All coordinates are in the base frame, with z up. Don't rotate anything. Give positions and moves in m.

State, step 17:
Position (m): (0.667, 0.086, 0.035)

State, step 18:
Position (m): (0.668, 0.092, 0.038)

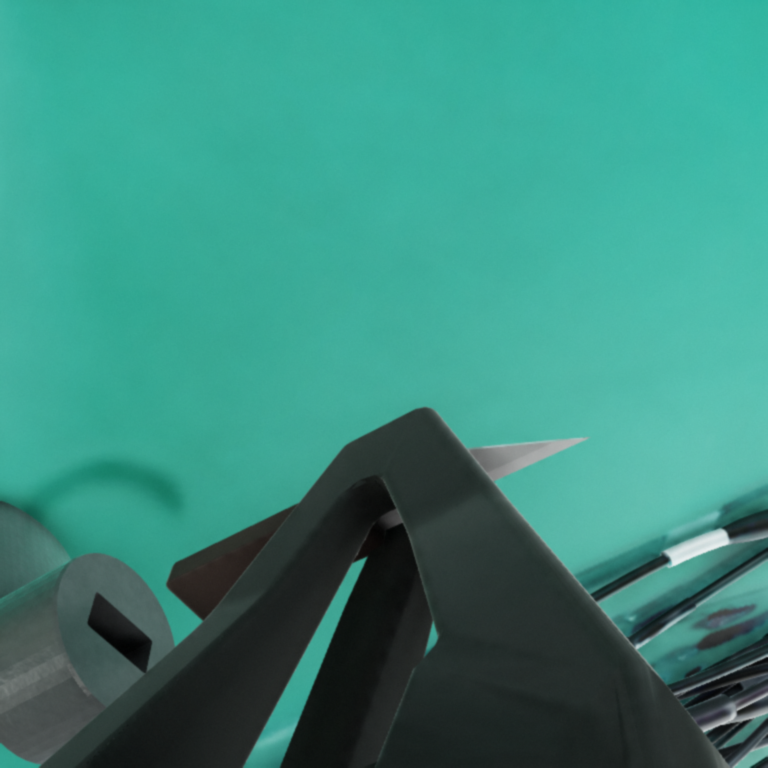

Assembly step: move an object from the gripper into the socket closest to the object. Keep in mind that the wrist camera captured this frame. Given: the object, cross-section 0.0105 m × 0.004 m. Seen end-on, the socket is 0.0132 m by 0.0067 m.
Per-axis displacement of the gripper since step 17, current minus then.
(0.001, 0.006, 0.003)
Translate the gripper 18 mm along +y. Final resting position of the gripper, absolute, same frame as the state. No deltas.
(0.668, 0.110, 0.038)
